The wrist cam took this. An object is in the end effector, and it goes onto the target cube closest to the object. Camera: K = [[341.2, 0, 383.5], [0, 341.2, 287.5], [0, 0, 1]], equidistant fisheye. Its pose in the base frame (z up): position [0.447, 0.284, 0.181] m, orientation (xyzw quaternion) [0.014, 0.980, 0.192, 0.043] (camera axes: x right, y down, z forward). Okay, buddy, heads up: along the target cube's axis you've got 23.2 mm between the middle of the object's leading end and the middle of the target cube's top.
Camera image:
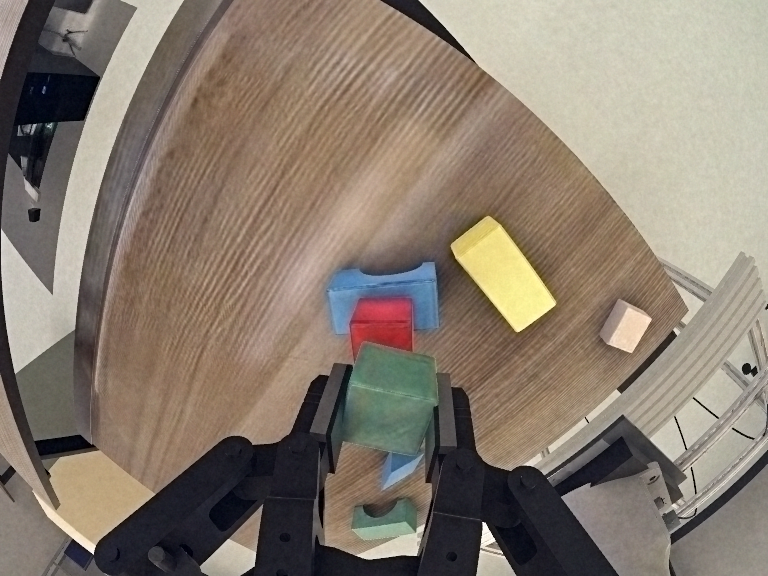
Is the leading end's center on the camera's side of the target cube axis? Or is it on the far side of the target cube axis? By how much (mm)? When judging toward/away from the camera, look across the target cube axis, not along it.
2.2 mm to the camera's side
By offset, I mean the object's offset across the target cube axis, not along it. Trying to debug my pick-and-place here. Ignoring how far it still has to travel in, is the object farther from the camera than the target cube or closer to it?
Closer
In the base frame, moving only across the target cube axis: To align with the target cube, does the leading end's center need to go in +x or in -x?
+x
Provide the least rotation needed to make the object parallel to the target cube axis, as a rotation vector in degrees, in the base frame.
[-1, -1, 0]
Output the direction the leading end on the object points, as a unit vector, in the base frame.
[-0.01, 0.03, -1.00]
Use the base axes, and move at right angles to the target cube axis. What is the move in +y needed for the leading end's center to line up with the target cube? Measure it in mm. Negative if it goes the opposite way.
1.3
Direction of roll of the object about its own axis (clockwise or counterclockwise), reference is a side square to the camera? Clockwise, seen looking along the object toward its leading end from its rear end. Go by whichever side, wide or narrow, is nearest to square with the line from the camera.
Clockwise
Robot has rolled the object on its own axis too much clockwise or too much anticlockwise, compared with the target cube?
clockwise
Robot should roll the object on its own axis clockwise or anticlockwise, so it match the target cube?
anticlockwise
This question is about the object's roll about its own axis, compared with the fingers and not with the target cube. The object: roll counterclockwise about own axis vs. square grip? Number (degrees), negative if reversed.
-9
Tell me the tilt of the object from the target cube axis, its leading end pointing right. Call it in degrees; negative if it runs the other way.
1
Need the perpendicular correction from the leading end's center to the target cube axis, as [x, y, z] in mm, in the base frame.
[6.2, 1.3, 0.0]
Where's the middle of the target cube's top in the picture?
(381, 349)
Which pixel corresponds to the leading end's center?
(391, 377)
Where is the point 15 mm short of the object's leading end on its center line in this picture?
(388, 399)
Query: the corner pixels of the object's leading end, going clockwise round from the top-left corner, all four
(362, 338), (437, 356), (418, 410), (349, 394)
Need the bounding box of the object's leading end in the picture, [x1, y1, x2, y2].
[349, 338, 437, 410]
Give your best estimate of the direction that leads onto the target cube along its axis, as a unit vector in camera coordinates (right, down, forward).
[0.08, -0.38, 0.92]
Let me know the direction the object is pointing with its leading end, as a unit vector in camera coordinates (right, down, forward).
[0.09, -0.35, 0.93]
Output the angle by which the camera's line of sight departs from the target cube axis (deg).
33
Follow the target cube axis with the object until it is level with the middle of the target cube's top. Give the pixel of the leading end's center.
(394, 347)
